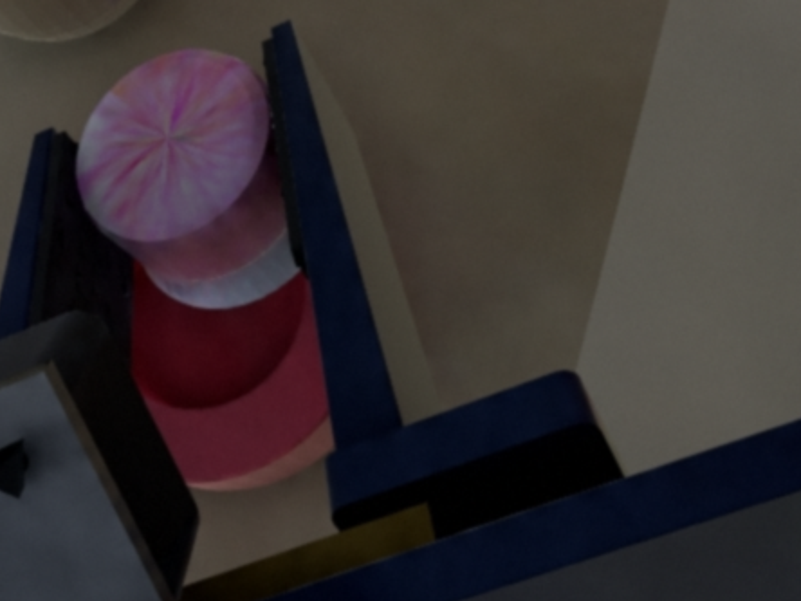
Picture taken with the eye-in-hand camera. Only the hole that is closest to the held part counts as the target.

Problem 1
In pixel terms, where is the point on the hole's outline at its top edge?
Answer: [198, 187]
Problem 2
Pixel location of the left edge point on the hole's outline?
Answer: [96, 301]
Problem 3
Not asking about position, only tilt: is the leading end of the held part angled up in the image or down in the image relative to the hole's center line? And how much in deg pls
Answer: down, 8°
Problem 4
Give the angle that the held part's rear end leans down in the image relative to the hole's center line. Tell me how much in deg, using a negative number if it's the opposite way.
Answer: -8
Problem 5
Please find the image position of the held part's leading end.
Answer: [231, 202]
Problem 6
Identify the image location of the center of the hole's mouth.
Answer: [197, 293]
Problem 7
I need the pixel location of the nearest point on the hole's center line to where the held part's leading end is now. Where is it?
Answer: [165, 272]
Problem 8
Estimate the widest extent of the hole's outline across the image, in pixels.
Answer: 225 px
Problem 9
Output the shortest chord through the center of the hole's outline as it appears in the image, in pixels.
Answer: 204 px
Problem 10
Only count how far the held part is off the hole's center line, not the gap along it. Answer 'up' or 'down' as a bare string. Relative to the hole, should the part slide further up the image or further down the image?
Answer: down
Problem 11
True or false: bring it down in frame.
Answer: True
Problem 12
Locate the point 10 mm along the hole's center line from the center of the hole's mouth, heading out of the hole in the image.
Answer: [180, 281]
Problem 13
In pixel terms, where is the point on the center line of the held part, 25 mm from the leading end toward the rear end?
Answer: [169, 138]
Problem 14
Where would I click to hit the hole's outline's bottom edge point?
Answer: [196, 409]
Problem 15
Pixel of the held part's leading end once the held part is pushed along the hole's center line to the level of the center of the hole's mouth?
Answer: [258, 228]
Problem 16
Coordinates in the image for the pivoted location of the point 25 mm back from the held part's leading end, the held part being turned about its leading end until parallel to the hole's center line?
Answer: [183, 157]
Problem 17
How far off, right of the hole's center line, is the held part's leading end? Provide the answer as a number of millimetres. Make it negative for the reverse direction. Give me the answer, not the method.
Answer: 12
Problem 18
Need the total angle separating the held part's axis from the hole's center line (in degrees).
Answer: 10°
